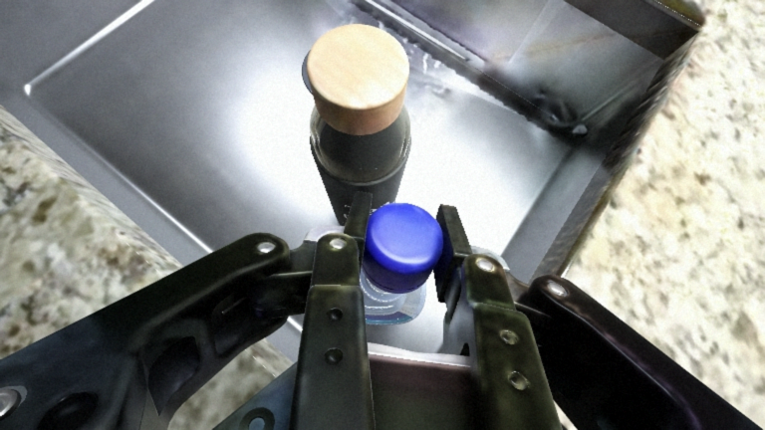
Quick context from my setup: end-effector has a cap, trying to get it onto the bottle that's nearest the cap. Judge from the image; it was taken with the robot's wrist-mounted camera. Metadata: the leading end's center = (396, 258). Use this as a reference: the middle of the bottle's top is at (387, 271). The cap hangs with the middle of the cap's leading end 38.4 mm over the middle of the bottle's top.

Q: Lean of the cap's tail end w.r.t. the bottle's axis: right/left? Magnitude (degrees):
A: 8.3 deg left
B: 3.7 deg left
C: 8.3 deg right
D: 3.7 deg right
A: D
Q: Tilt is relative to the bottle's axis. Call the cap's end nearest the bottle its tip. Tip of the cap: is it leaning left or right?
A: Left.
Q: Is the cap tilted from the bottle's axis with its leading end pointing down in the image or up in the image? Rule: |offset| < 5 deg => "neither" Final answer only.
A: Down
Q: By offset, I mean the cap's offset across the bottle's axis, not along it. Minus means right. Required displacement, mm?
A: 1 mm
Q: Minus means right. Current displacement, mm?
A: -1 mm
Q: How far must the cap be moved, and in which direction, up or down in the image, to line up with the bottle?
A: 2 mm down
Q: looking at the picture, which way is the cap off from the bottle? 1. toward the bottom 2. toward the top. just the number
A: 2
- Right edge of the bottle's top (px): (410, 271)
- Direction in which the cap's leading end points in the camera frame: [-0.11, 0.55, 0.83]
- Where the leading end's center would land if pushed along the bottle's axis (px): (389, 267)
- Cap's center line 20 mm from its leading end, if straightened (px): (401, 251)
